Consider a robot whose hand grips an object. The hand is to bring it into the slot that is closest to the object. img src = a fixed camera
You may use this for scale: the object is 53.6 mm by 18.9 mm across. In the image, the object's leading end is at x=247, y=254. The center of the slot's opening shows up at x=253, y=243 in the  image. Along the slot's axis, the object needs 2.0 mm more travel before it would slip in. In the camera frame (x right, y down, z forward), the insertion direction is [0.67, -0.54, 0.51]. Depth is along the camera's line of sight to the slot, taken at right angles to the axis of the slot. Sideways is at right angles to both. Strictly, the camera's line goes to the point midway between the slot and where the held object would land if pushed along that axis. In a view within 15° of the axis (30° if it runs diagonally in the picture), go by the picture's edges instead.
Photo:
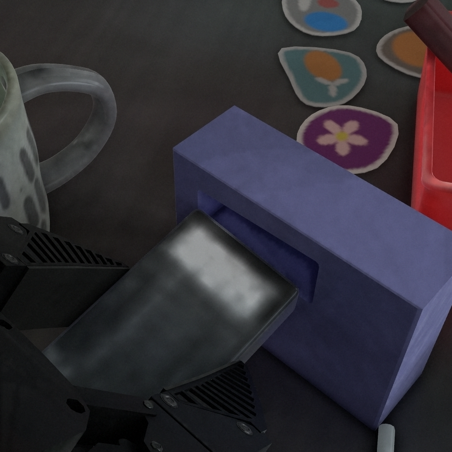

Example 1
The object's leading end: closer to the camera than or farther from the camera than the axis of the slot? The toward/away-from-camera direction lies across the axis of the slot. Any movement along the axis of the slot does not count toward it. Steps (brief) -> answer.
Leading end at x=247, y=254, slot at x=253, y=243
Gap along the axis ≈ 2.0 mm
Pushed straight in, it lands at x=251, y=251
Its miss has a component of 7.7 px farther from the camera
Scale that way ≈ 1.33 px/mm
Offset = 7.7 / 1.33 = 5.8 mm
Answer: Farther
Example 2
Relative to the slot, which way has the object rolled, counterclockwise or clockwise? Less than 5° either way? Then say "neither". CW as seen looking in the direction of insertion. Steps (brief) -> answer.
Across its leading end, its midline runs from x=198, y=213 to x=299, y=297
Matched to the slot, that would run from x=200, y=219 to x=299, y=292
So it's rolled about 10° clockwise
Answer: Clockwise
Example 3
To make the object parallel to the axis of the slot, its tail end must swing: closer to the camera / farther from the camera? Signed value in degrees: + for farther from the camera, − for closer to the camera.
-11
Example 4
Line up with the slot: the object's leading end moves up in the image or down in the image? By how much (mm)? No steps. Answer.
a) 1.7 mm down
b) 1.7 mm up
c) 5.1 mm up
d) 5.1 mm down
b
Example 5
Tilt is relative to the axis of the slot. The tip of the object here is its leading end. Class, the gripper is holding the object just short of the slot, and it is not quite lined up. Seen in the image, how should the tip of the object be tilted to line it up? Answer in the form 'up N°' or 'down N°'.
down 4°
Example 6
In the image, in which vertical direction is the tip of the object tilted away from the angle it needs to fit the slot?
Up
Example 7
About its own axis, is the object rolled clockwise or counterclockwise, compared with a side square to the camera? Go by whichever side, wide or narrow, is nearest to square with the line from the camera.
Counterclockwise
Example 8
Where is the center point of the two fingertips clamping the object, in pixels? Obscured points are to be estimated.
x=166, y=340
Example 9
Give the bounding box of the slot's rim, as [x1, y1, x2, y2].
[197, 190, 318, 302]
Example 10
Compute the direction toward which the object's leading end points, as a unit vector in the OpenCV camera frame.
[0.68, -0.66, 0.33]
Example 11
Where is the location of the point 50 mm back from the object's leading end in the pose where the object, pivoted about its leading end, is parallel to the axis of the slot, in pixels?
x=155, y=334
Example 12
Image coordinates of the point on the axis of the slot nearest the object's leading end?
x=250, y=246
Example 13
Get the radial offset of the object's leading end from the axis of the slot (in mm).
6.0 mm
